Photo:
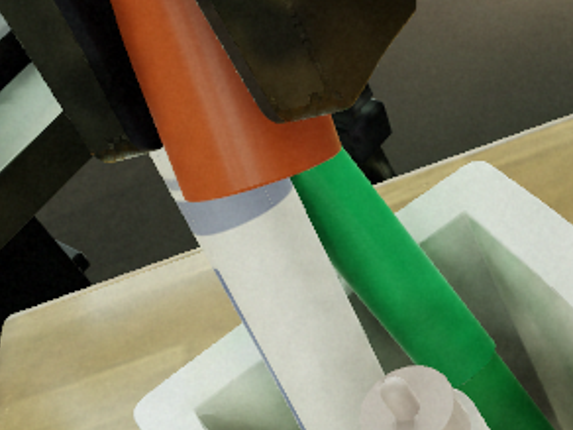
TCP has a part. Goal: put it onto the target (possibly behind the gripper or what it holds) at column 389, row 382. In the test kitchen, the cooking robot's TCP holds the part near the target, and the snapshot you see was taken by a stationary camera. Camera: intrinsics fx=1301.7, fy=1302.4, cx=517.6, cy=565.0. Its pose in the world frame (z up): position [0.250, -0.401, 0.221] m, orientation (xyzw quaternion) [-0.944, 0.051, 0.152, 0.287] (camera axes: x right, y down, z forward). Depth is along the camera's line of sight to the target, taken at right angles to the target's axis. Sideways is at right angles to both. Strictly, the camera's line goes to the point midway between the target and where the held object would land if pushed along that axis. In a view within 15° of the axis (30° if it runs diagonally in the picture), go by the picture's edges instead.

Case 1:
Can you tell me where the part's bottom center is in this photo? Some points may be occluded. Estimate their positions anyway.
(264, 175)

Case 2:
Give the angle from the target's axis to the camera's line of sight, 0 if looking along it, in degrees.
48

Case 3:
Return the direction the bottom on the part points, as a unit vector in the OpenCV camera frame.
[0.27, 0.86, 0.44]

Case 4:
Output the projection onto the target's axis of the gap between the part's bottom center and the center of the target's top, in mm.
31.6

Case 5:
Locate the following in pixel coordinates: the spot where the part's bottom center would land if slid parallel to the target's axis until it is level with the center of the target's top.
(392, 383)

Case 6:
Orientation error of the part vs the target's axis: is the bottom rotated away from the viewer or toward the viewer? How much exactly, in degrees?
26° toward

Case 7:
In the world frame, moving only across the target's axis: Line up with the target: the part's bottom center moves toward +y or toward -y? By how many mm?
0.2 mm +y

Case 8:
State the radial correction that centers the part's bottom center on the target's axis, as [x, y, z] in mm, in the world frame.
[-0.5, 0.2, 0.0]

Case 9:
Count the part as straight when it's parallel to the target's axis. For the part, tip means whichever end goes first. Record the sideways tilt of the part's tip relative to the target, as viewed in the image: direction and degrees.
Left, 12°

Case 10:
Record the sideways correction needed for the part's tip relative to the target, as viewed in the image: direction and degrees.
Right, 12°

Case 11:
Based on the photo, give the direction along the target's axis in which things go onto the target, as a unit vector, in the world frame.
[0.00, 0.00, -1.00]

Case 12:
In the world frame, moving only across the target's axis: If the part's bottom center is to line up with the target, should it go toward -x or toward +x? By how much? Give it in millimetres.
0.5 mm -x

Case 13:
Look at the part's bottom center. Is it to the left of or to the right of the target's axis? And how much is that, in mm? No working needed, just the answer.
0.3 mm right
